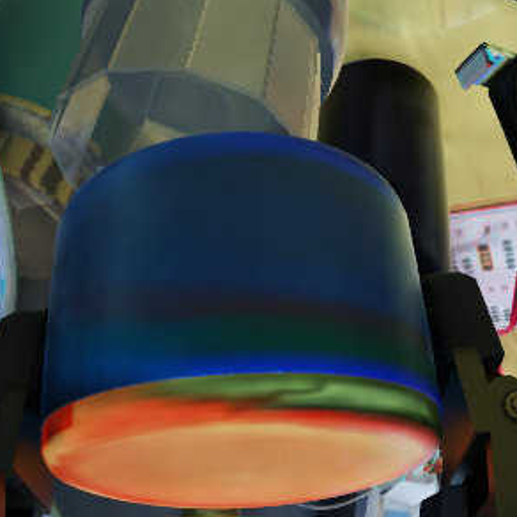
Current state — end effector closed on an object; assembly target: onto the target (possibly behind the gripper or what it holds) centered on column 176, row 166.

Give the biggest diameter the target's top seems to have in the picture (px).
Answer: 271
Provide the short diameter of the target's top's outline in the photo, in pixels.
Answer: 168
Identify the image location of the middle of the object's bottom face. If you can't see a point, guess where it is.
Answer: [232, 251]
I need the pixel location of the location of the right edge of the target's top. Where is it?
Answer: [309, 195]
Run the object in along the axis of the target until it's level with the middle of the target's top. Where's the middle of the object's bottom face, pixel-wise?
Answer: [248, 163]
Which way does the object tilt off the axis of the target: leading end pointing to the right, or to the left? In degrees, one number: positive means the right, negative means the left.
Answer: -10
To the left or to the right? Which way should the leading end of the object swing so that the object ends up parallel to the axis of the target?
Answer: right
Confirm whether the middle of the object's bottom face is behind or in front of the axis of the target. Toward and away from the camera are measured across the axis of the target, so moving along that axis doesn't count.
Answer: in front
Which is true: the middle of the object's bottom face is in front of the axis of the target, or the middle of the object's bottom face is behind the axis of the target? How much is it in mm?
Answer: 6 mm in front
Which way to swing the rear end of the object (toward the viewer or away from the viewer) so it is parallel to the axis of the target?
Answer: away
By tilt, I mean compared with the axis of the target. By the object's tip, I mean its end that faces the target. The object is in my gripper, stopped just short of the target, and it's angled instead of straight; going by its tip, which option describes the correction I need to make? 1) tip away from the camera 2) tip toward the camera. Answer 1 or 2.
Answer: 2
